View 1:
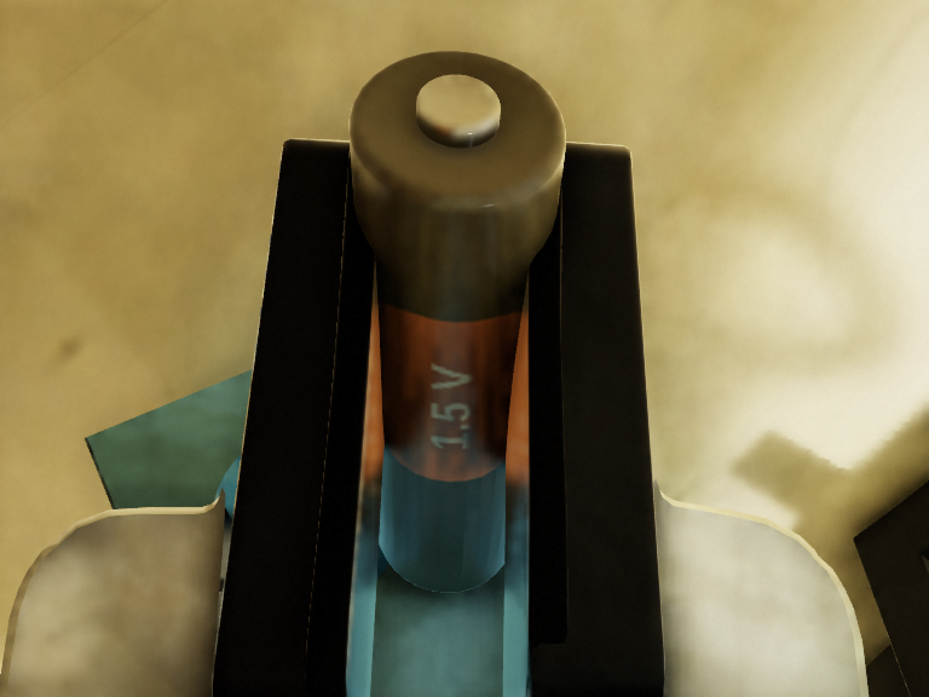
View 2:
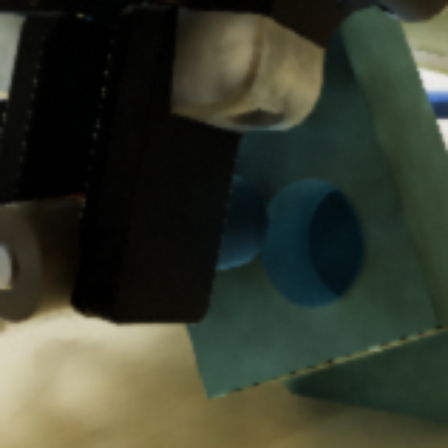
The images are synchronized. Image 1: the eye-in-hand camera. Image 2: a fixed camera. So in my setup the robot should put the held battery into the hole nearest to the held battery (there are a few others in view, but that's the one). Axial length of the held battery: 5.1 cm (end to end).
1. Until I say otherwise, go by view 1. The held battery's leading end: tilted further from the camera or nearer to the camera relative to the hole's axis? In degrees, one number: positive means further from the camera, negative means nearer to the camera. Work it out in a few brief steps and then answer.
Leading end at (444, 529)
50 mm back along its center line: (478, 128)
If it were straight, that would be at (471, 169)
The difference has a component of 42.4 px further from the camera
At about 12.62 px/mm, that's 42.4 / 12.62 = 3.4 mm
Its tail end leans asin(3.4 / 50) = 4° that way, so its leading end points nearer to the camera
Answer: -4
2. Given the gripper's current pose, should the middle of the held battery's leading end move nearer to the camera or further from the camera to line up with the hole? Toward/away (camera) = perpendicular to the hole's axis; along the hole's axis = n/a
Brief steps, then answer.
View 1: leading end at (444, 529), hole at (308, 513)
View 2: leading end at (237, 219), hole at (309, 243)
Let g be the gap along the axis, d the offset away from view 1's camera, and s the offset to the right in view 1
s ≈ 13.1 mm
In view 1 it looks -4.1 mm out along the axis: 0.43 g + 0.89 d - 0.13 s = -4.1
In view 2 it looks -4.2 mm across the axis (down is positive): 0.99 d - 0.1 s = -4.2
Solving: g = 0.5 mm, d = -2.9 mm
Answer: Further
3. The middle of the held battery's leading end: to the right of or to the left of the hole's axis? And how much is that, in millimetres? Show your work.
Leading end at (444, 529), hole at (308, 513)
Gap along the axis ≈ 0.5 mm
Pushed straight in, it lands at (444, 531)
Its miss has a component of 135.5 px to the right
Scale that way ≈ 10.36 px/mm
Offset = 135.5 / 10.36 = 13.1 mm
Answer: Right, 13.1 mm
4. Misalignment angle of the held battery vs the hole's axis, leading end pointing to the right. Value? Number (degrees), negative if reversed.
-1
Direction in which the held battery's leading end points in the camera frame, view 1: [-0.05, 0.61, 0.79]
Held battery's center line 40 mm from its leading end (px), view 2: (54, 242)
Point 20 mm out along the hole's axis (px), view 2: (236, 246)
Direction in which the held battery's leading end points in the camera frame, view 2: [0.63, -0.20, 0.75]
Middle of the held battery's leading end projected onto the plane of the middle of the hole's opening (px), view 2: (239, 219)
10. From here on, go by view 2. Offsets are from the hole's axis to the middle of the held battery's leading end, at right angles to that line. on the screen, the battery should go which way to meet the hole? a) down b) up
a
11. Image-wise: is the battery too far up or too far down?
Too far up
